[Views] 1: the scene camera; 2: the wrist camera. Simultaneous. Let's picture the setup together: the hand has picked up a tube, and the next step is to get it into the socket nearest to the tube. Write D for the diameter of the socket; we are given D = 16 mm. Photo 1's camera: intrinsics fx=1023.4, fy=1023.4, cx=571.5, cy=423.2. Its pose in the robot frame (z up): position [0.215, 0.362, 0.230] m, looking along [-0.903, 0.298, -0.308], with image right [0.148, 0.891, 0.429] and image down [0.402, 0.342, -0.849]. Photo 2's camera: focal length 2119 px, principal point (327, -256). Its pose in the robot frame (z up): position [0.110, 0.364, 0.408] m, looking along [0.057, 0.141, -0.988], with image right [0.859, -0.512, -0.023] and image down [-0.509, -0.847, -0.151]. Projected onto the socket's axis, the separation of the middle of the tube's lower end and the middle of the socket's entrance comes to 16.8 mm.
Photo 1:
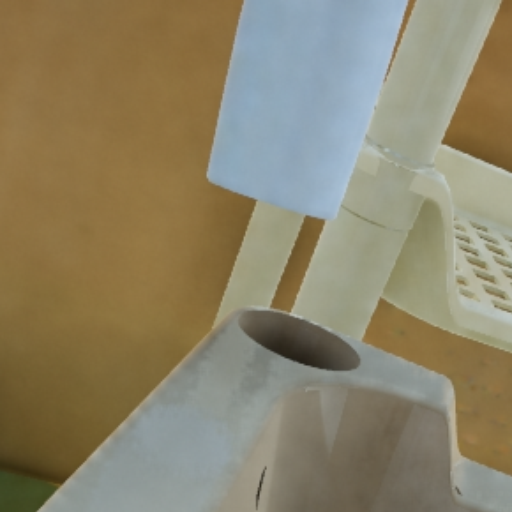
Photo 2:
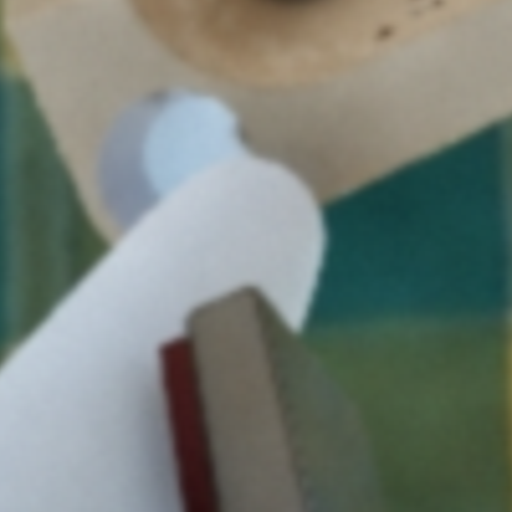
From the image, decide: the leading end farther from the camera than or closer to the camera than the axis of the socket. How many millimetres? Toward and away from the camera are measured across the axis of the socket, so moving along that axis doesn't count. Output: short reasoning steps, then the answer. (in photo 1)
Leading end at (271, 200), socket at (300, 340)
Gap along the axis ≈ 16.8 mm
Pushed straight in, it lands at (225, 325)
Its miss has a component of 12.4 px closer to the camera
Scale that way ≈ 2.74 px/mm
Offset = 12.4 / 2.74 = 4.5 mm
Answer: closer, 4.5 mm

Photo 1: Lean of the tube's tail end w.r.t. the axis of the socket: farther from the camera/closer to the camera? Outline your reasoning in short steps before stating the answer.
If it were straight, the tube would be seen about 76° from end-on
It's seen about 86° from end-on
Its tail end leans 86 - 76 = 10° farther from the camera, so its leading end points closer to the camera
Answer: farther

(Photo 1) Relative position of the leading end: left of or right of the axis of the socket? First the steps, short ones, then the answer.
Leading end at (271, 200), socket at (300, 340)
Gap along the axis ≈ 16.8 mm
Pushed straight in, it lands at (225, 325)
Its miss has a component of 75.3 px left
Scale that way ≈ 8.31 px/mm
Offset = 75.3 / 8.31 = 9.1 mm
Answer: left

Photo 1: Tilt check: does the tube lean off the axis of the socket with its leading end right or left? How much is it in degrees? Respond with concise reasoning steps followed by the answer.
Leading end at (271, 200)
20 mm back along its center line: (318, 30)
If it were straight, that would be at (332, 36)
The difference has a component of 16.0 px left
At about 9.43 px/mm, that's 16.0 / 9.43 = 1.7 mm
Its tail end leans asin(1.7 / 20) = 5° that way, so its leading end points right
Answer: right, 5 degrees
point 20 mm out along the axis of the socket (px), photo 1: (356, 198)
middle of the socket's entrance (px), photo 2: (175, 168)
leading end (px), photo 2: (246, 235)
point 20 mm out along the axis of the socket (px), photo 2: (155, 178)
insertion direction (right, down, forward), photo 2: [0.02, 0.15, 0.99]
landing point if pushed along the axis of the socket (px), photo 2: (256, 222)

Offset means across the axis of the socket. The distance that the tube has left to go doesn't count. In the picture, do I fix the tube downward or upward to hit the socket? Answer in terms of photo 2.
Fix it upward in the picture.

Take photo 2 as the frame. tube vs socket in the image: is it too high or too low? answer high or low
low
